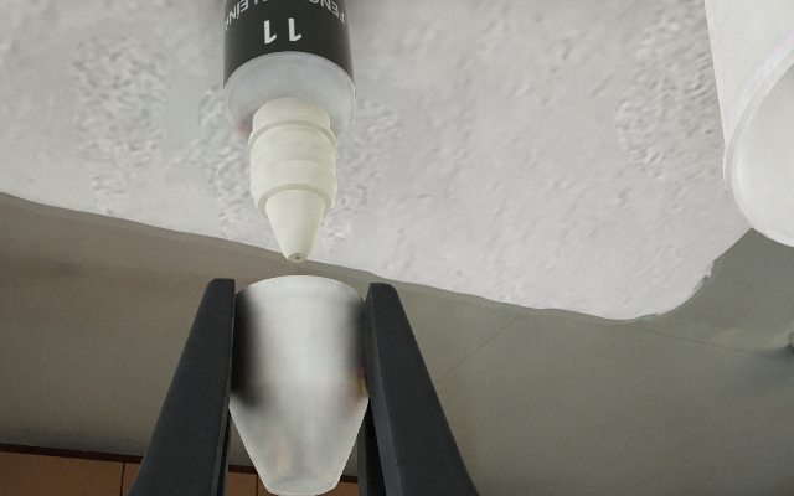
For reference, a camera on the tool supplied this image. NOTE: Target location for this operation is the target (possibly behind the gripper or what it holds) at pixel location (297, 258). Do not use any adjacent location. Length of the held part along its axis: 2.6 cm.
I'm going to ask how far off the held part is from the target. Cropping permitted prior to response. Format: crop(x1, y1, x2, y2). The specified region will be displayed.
crop(80, 56, 520, 496)
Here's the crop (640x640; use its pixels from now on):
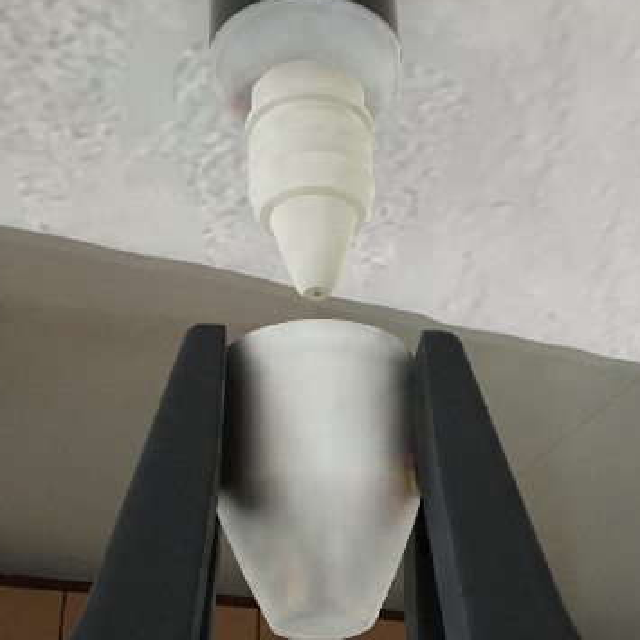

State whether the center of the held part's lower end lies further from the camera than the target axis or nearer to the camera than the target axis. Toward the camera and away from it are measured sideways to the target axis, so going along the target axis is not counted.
nearer

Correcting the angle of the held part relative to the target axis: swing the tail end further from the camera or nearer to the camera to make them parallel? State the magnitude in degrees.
1 degree nearer

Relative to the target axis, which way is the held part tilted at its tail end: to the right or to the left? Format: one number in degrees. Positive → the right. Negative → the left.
1

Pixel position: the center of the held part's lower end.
(315, 367)

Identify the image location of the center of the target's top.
(316, 293)

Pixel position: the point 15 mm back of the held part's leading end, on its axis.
(319, 512)

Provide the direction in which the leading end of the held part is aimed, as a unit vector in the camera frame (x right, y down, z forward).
[-0.08, -0.85, 0.52]

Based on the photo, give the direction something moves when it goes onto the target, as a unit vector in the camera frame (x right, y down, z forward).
[-0.07, -0.84, 0.53]

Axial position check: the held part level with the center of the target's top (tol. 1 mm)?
no

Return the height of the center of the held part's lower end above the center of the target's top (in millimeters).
9.8

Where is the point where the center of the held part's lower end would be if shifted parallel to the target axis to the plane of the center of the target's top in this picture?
(314, 281)

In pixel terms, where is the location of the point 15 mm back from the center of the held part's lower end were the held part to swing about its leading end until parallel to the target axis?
(316, 512)
